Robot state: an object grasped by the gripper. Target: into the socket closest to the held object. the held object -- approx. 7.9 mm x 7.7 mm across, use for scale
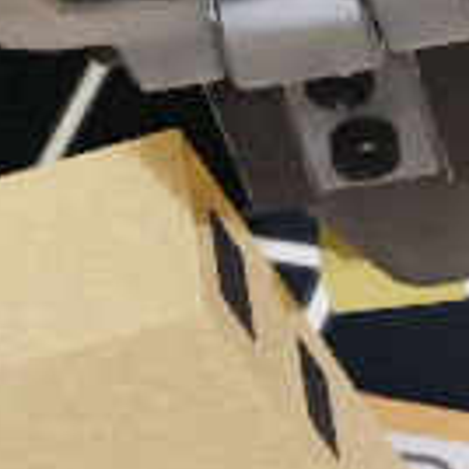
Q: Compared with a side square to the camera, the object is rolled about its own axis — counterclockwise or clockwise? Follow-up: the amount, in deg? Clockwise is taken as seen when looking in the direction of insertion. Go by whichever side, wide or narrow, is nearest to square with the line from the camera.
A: Clockwise, 32 deg
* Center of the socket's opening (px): (232, 274)
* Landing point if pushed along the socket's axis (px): (232, 278)
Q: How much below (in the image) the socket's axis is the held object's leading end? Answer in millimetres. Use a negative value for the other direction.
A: 0.4
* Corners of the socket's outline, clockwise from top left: (209, 207), (242, 255), (254, 340), (221, 293)
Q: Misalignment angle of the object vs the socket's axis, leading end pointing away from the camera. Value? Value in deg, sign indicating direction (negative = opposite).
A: -3
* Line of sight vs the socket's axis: 78 deg
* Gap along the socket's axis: 8.5 mm
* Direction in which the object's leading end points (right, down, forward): [-0.93, 0.13, 0.35]
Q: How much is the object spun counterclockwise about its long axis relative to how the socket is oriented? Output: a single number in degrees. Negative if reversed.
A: -2
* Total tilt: 9 deg
